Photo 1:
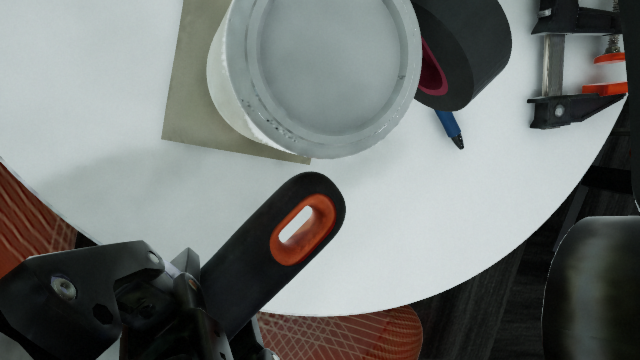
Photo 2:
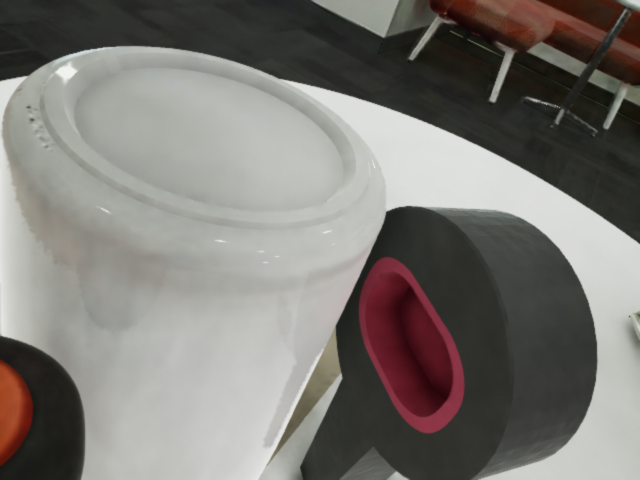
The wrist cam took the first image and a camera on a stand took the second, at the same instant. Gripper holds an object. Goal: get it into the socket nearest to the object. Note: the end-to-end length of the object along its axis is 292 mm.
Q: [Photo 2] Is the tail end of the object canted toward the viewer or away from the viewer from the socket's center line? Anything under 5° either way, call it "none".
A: none

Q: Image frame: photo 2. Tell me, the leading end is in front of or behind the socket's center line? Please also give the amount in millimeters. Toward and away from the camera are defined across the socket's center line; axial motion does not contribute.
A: in front, 15.2 mm

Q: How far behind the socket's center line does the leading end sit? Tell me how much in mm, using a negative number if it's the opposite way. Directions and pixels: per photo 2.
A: -15.2

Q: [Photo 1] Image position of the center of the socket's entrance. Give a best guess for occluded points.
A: (415, 60)

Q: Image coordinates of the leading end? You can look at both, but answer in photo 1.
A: (334, 185)

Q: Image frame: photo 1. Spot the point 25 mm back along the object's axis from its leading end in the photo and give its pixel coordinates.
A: (298, 218)

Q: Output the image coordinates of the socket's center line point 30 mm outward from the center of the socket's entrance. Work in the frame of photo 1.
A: (376, 96)

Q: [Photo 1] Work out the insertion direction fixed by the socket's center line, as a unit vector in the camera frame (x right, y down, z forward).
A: [0.72, -0.68, 0.12]

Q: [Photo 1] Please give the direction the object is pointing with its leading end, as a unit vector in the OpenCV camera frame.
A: [0.73, -0.66, 0.17]

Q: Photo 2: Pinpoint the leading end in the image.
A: (84, 441)

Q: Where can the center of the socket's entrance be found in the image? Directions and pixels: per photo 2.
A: (403, 341)

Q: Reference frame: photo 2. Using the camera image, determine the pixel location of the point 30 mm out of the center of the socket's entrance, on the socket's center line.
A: (302, 353)

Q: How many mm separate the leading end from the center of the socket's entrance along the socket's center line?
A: 78.9 mm

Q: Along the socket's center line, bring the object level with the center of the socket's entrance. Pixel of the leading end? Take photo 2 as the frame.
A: (448, 380)

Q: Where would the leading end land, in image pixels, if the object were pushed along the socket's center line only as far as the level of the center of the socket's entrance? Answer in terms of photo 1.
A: (440, 85)

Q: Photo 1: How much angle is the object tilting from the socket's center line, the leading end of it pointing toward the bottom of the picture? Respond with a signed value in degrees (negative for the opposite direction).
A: 1

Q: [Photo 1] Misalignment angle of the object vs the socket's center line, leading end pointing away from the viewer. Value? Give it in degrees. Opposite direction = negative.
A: 3

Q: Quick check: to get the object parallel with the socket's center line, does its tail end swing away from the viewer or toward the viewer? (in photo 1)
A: away
